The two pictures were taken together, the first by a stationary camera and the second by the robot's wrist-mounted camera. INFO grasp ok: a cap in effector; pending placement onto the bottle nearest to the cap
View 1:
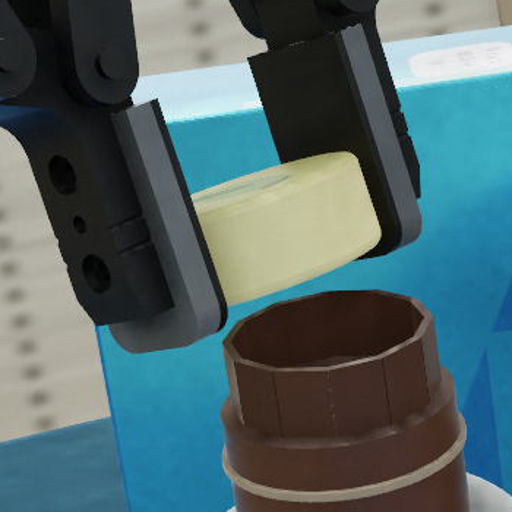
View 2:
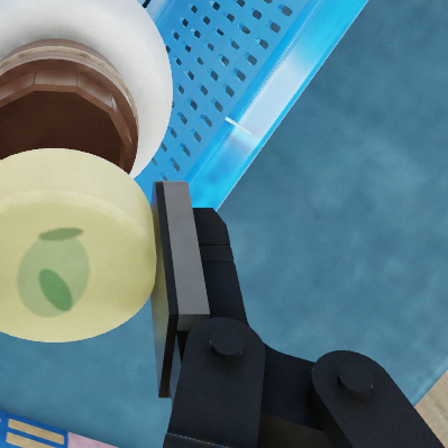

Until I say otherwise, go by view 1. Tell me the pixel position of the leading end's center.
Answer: (267, 277)
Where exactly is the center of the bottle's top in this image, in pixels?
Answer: (327, 328)
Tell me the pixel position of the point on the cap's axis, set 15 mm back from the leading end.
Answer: (238, 190)
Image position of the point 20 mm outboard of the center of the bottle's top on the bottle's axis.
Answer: (310, 212)
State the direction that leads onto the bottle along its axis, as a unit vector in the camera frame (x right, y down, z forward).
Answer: [0.15, 0.93, 0.33]
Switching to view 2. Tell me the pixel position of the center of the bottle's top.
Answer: (51, 161)
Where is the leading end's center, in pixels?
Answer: (56, 223)
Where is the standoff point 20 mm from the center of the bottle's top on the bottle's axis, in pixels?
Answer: (48, 200)
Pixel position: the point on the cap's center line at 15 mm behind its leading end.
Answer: (53, 276)
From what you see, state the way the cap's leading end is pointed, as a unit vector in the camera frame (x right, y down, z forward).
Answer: [-0.04, -0.58, 0.81]
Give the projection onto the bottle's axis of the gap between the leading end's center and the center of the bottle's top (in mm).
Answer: 8 mm
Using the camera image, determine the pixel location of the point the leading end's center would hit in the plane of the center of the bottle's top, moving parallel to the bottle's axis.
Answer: (57, 207)
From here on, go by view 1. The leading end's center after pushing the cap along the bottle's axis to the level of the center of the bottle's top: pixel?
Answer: (274, 320)
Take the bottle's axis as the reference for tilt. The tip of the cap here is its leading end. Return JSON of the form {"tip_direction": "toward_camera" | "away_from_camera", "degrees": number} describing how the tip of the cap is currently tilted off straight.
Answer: {"tip_direction": "toward_camera", "degrees": 12}
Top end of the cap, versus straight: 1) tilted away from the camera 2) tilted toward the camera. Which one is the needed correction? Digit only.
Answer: 2
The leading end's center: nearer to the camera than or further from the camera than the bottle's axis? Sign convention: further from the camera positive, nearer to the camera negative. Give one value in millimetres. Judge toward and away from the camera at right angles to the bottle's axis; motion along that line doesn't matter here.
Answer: 7
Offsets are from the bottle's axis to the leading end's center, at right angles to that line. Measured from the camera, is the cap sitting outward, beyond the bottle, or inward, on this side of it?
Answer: Outward
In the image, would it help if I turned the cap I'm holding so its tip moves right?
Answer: No
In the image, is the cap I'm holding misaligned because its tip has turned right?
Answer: Yes
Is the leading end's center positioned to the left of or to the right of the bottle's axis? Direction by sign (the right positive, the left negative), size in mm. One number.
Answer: -8
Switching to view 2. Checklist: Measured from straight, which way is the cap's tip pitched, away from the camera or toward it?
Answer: The tip is pitched 16° toward the camera.
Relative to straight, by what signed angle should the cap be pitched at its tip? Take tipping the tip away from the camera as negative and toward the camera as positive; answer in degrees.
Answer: -16°
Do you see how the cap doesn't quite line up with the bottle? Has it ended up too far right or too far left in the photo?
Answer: It's ended up too far right.
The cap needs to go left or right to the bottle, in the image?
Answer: Left
